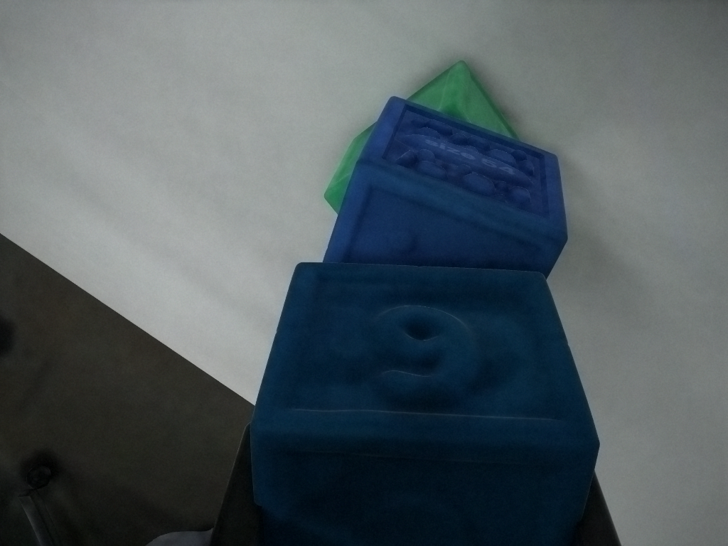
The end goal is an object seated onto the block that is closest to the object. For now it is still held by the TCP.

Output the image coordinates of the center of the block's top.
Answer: (424, 287)
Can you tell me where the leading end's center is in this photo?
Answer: (412, 362)
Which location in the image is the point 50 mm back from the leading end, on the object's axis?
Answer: (414, 534)
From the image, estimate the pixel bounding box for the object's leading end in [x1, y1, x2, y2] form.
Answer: [294, 257, 545, 452]
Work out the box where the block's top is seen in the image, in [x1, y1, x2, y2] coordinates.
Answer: [299, 158, 571, 397]
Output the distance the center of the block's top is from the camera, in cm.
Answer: 17.9 cm
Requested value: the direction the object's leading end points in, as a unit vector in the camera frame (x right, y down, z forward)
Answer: [0.05, -0.50, 0.87]
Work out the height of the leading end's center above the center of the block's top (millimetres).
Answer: 19.1 mm
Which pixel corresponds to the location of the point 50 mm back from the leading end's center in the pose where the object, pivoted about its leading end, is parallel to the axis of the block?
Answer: (375, 534)
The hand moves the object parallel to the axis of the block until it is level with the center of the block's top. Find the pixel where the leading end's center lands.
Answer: (421, 317)
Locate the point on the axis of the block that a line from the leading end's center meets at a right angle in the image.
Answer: (414, 331)
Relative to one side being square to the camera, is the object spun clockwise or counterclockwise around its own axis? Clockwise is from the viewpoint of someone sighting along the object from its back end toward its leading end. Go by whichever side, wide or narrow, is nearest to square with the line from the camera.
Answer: Clockwise
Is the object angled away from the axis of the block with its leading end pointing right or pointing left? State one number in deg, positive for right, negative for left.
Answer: -8
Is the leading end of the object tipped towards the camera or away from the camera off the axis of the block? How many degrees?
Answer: Away, 2°
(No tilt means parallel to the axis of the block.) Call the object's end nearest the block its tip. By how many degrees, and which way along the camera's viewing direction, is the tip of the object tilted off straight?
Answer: 2° away from the camera
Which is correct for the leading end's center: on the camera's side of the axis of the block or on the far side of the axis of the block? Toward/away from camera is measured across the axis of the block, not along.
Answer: Far side
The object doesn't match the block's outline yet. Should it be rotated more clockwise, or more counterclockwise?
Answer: It should be rotated more clockwise.
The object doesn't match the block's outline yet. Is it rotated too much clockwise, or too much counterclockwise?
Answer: It's rotated too much counterclockwise.
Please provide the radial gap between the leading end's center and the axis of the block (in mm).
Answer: 9.1 mm
